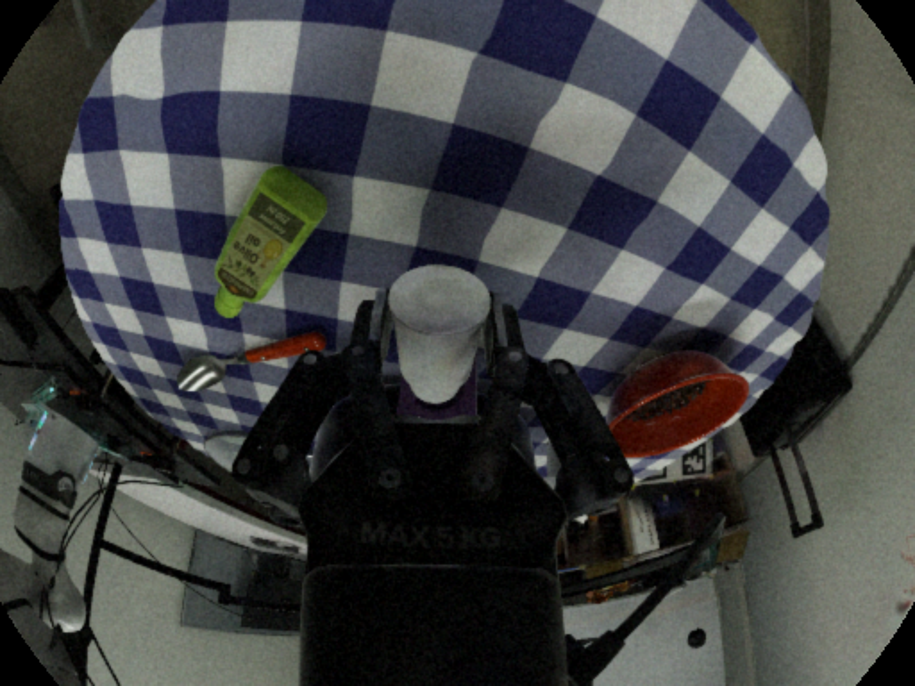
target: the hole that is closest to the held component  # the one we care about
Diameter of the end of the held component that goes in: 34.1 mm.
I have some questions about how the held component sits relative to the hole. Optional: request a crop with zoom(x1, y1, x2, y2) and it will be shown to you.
zoom(310, 240, 600, 530)
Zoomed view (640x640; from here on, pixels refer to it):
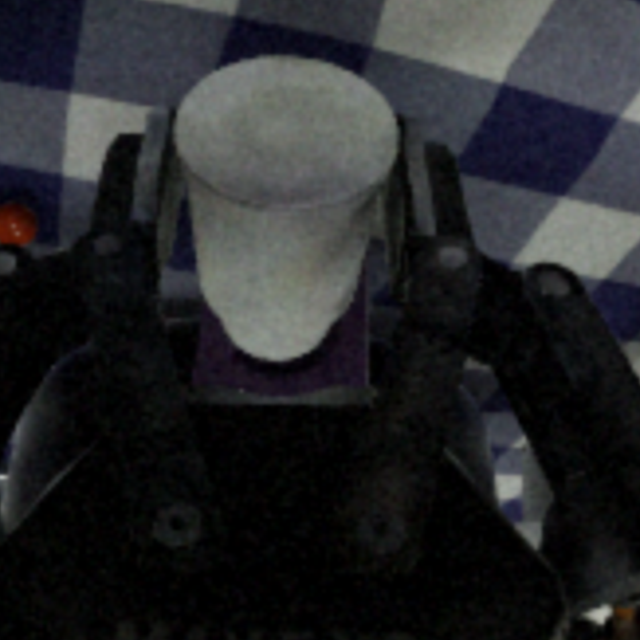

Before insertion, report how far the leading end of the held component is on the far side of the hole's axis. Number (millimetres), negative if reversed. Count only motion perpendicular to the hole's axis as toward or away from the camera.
-21.7
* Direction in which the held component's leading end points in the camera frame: [-0.08, 0.65, 0.76]
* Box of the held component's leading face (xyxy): [223, 276, 327, 362]
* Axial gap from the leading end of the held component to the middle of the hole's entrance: 36.5 mm
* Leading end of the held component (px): (275, 318)

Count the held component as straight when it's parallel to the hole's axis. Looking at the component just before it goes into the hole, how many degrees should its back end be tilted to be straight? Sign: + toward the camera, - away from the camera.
-2°

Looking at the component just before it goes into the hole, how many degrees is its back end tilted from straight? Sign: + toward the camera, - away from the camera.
+2°
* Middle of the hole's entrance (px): (283, 326)

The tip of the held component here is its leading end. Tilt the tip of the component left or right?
Right

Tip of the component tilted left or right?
Left
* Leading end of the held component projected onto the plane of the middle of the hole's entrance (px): (291, 383)
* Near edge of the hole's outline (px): (294, 375)
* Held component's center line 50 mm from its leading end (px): (283, 192)
